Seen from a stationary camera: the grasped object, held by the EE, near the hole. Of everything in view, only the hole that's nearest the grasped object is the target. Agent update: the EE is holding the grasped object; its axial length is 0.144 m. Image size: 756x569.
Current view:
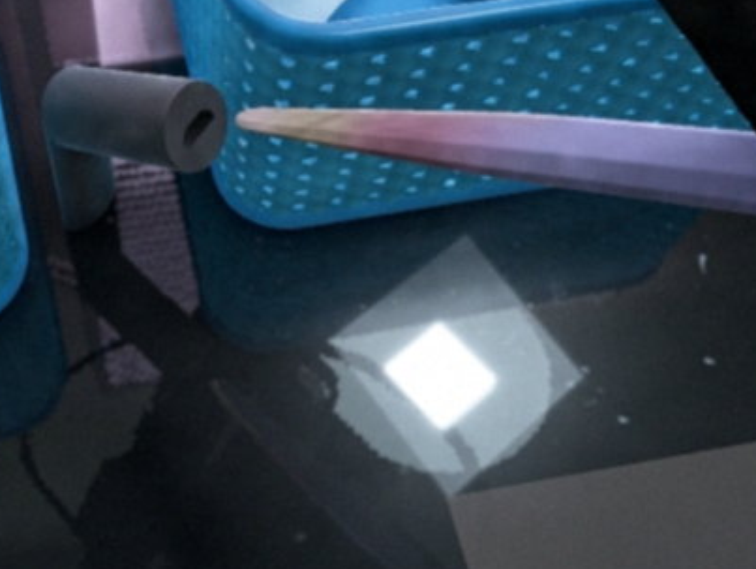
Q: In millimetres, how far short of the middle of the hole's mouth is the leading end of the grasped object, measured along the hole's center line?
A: 9.4 mm
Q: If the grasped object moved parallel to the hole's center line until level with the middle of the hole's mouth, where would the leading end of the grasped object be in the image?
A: (191,110)
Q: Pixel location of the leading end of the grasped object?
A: (238,116)
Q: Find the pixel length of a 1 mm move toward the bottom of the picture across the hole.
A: 6.5
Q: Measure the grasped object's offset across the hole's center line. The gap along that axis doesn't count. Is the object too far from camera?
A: No
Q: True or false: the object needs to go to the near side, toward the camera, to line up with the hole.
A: False
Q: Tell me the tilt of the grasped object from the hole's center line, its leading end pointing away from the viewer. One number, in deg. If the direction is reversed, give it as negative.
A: 1.2
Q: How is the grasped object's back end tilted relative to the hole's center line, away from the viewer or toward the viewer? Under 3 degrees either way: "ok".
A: ok
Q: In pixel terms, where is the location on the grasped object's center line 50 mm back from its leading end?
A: (585,154)
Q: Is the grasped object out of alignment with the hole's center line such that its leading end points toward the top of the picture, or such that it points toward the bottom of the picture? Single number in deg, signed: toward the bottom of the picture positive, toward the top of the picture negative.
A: 1.4
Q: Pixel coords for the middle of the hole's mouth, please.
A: (197,126)
